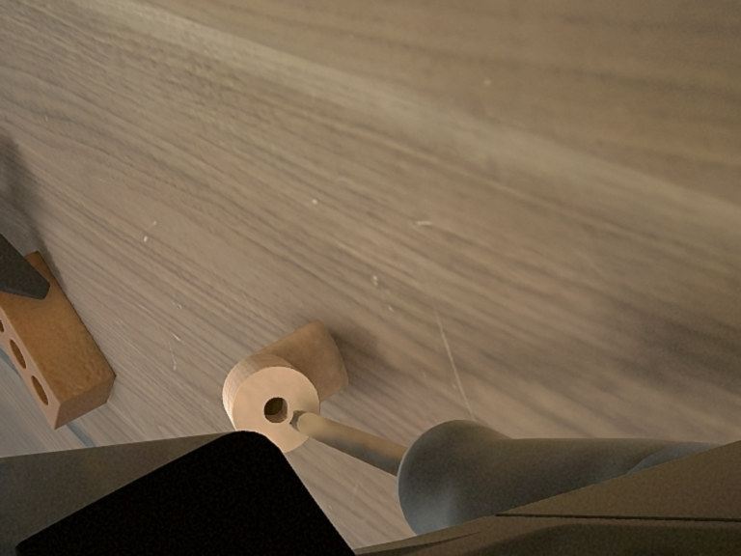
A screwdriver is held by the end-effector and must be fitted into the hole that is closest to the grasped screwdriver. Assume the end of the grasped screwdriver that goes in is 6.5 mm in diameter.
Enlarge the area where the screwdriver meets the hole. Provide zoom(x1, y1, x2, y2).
zoom(250, 380, 350, 480)
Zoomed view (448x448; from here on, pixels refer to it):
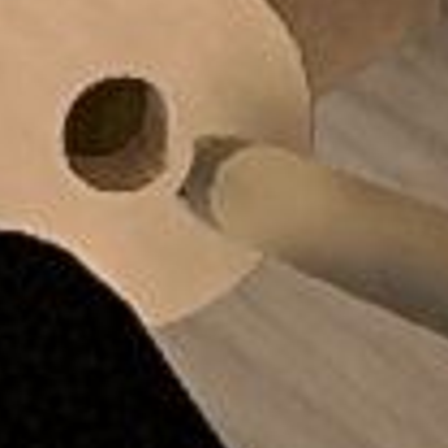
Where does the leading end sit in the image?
(204, 173)
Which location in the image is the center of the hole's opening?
(120, 134)
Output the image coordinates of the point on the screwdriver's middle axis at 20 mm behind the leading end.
(286, 206)
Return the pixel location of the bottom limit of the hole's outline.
(120, 193)
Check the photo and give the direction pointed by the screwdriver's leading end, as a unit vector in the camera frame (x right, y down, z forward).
[-0.35, 0.05, 0.94]
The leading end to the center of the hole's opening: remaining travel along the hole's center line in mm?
Hard to tell when looking along the axis: about 0 to 19 mm. A side view would settle it.
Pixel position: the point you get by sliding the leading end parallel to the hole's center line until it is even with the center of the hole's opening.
(201, 169)
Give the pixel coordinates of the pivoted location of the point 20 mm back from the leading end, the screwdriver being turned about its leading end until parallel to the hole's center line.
(259, 232)
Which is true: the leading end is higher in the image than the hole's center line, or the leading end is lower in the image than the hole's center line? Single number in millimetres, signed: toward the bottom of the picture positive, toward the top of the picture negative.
2.7
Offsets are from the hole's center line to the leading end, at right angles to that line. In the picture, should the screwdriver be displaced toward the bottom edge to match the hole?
No
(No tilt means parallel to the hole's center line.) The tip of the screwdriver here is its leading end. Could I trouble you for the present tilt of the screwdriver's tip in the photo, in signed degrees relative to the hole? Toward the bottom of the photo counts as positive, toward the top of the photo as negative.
+4°
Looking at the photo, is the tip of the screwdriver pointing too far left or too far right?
It's pointing too far left.
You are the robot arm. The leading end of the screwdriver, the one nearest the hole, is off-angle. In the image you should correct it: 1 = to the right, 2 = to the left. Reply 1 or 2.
1
